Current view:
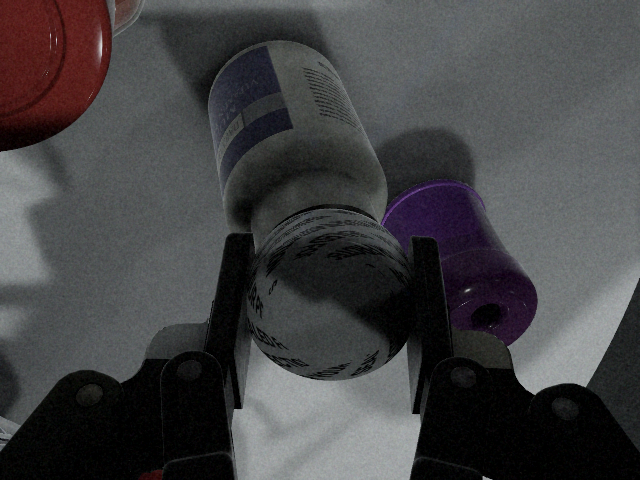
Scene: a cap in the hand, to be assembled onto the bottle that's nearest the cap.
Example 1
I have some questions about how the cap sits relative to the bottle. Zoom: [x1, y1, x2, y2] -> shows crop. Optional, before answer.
[170, 150, 460, 440]
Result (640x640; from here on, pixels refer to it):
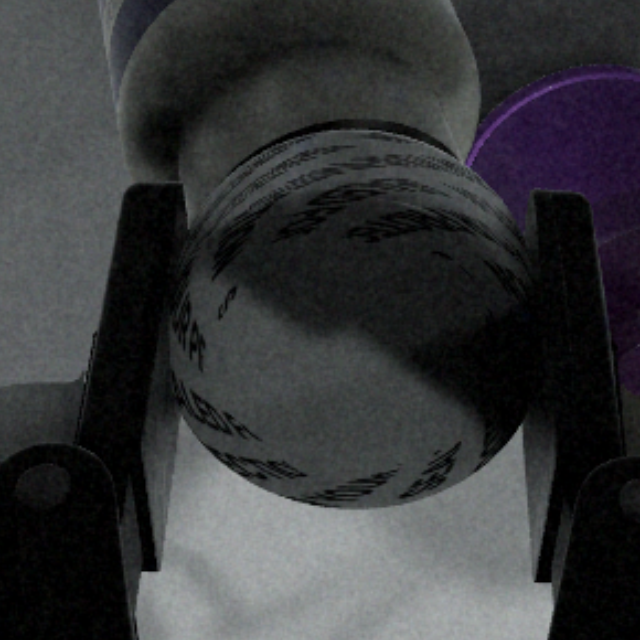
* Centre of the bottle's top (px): [337, 233]
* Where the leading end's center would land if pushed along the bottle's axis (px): [340, 234]
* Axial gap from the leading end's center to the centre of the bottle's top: 8.3 mm

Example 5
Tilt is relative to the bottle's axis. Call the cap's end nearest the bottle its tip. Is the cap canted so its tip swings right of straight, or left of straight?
Right

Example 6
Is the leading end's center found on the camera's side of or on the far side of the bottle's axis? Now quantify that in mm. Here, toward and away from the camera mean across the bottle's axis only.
Far side, 0.3 mm
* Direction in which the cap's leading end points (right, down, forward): [0.04, -0.45, 0.89]
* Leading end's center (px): [355, 282]

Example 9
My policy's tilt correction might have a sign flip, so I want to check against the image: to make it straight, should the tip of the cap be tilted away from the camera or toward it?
The tip should be tilted toward the camera.

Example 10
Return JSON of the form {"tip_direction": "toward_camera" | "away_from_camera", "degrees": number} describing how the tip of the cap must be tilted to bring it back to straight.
{"tip_direction": "toward_camera", "degrees": 17}
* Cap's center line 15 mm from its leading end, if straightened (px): [384, 378]
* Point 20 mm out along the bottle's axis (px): [375, 355]
